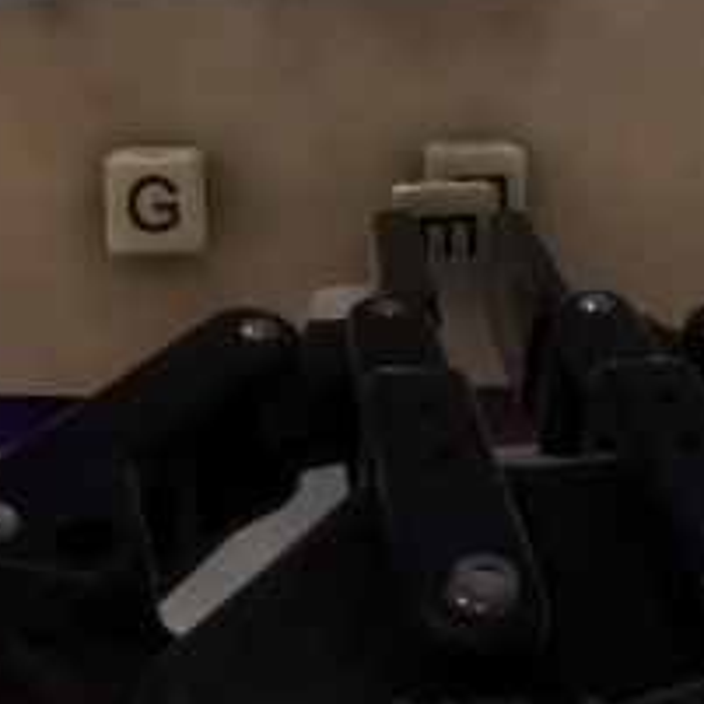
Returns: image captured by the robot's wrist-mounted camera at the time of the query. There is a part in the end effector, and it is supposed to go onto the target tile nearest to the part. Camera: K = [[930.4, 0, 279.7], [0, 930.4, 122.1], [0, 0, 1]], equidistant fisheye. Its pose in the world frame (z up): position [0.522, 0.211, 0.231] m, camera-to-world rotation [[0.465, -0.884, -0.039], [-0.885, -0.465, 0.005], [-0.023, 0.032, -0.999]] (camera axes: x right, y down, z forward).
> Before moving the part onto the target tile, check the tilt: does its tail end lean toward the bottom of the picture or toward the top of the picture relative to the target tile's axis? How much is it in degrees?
Unclear from this view: somewhere between 22 deg up and 12 deg down. I'd look again from closer, or from another side.

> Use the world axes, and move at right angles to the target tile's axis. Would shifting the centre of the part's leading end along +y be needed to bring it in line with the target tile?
No

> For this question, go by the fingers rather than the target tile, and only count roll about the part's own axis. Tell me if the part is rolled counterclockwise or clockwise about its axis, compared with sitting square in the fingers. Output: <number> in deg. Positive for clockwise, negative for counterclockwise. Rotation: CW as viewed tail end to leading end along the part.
-3

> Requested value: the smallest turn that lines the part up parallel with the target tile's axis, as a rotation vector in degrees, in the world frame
[0, 1, 0]

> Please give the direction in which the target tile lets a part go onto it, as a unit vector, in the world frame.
[0.00, 0.00, -1.00]

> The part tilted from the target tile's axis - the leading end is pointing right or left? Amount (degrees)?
Hard to tell from this view: somewhere between 8 deg left and 27 deg right. I'd look again from closer, or from another side.

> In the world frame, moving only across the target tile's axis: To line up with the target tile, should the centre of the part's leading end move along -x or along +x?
+x

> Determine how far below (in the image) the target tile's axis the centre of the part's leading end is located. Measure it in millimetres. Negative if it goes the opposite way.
+5.7

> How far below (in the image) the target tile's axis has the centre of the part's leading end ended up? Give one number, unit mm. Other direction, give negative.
+5.7

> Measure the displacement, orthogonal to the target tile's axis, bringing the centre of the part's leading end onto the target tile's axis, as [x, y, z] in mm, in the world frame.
[9.7, -6.3, 0.0]

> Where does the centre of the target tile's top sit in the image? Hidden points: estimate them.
[480, 195]

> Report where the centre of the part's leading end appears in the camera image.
[441, 232]

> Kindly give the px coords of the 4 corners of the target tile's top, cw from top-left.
[432, 149], [525, 146], [526, 239], [434, 243]

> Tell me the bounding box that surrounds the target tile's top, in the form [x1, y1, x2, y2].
[432, 146, 526, 243]

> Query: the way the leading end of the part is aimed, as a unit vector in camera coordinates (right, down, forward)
[0.03, -0.04, 1.00]

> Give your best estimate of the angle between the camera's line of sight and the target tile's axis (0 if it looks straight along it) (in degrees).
13

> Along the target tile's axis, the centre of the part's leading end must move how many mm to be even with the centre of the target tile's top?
Can't tell exactly when looking along the axis: about 10 to 30 mm. A look from the side would help.

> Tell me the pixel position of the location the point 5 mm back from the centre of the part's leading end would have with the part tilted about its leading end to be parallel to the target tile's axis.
[445, 236]

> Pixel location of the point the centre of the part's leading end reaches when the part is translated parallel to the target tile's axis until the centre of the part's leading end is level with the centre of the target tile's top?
[431, 223]
